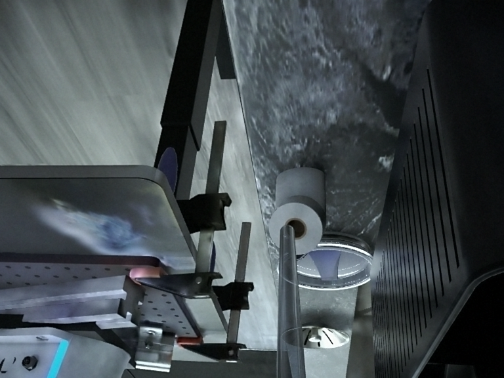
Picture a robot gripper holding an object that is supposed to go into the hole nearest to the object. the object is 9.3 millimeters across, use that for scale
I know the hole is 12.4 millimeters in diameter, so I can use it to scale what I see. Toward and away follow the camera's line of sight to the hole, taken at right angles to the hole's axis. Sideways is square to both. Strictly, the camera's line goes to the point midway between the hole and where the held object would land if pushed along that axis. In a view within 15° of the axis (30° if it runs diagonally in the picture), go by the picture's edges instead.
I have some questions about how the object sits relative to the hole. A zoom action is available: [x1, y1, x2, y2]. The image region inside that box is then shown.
[230, 170, 330, 270]
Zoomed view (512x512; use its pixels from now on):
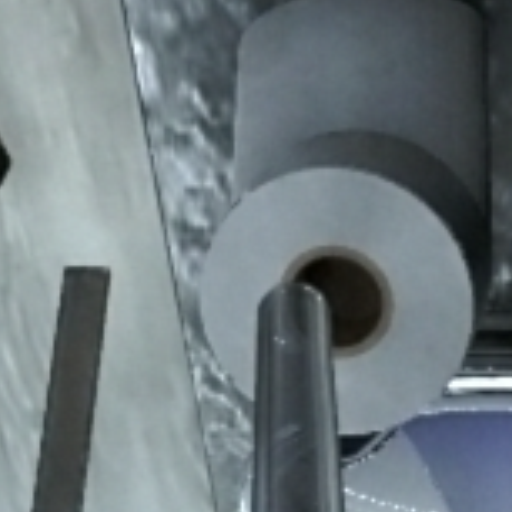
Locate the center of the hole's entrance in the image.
(335, 302)
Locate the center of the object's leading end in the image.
(293, 317)
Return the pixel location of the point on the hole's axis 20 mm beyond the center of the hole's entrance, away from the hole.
(306, 351)
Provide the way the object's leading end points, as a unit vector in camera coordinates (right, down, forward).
[0.06, -0.18, 0.98]
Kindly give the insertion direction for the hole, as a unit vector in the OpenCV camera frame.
[0.25, -0.22, 0.94]
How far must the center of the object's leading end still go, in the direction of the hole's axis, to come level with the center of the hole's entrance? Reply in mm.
6.9 mm
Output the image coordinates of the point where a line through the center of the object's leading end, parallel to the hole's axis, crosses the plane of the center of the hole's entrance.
(302, 301)
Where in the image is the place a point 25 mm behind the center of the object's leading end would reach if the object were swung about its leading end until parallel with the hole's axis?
(253, 381)
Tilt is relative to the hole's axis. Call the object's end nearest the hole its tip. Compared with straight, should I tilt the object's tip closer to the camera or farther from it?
Closer to the camera.
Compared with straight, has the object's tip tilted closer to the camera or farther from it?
Farther from the camera.
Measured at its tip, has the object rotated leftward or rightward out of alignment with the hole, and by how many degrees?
Leftward, 8°
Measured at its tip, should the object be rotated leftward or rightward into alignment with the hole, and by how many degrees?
Rightward, 8°
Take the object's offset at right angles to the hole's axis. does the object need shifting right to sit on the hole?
yes
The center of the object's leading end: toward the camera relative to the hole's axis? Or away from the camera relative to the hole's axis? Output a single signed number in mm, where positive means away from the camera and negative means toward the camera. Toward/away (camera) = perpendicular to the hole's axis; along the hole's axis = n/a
2.2
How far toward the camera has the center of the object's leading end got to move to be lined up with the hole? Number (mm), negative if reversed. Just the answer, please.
2.2
